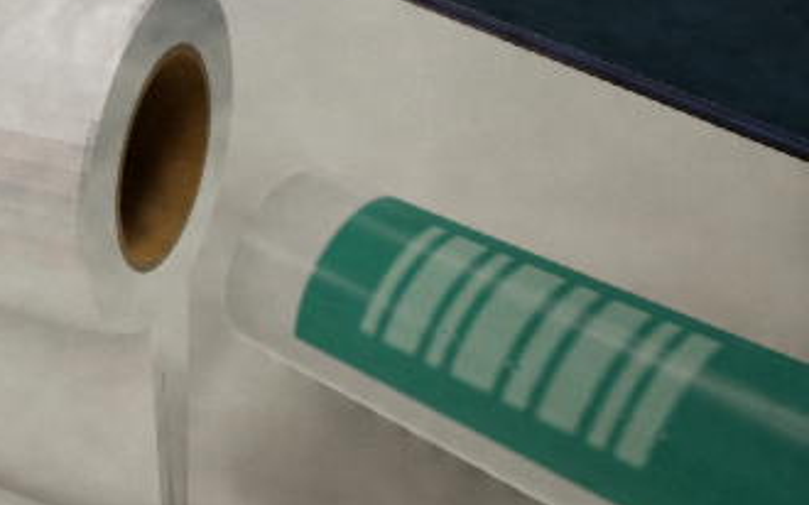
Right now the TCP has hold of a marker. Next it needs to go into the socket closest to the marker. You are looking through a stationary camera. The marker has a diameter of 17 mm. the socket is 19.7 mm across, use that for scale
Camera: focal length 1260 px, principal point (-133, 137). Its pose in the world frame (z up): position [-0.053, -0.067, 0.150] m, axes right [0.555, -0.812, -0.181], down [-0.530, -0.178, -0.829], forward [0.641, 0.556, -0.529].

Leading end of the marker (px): (282, 253)
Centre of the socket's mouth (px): (166, 159)
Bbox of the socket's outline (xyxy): [120, 54, 207, 263]
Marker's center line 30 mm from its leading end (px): (627, 416)
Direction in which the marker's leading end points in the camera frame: [-0.60, -0.33, 0.73]
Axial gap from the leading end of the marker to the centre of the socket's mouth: 11.2 mm
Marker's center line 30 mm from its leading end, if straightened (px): (668, 342)
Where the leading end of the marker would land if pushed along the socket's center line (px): (165, 226)
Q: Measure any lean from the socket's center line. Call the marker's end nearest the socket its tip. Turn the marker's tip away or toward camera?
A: toward
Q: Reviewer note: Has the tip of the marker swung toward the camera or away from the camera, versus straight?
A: The tip has swung 14° away from the camera.
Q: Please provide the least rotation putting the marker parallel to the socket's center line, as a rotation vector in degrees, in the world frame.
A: [0, 0, 18]
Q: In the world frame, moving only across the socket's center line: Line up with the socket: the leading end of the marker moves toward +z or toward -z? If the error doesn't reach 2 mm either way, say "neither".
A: +z
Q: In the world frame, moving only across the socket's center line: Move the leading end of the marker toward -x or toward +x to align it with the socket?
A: +x
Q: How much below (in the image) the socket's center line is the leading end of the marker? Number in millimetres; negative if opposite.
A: 6.2
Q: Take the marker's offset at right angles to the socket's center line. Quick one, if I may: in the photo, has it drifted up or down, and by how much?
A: Down, 6.2 mm
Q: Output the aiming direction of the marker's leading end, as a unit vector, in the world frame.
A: [0.31, 0.95, 0.00]
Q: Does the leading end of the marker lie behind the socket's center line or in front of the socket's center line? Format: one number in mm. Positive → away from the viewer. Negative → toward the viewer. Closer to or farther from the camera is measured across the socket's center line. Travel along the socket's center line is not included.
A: 3.7
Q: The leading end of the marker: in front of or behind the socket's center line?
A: Behind
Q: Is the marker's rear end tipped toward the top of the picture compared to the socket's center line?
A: No
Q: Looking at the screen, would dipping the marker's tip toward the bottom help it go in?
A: Yes
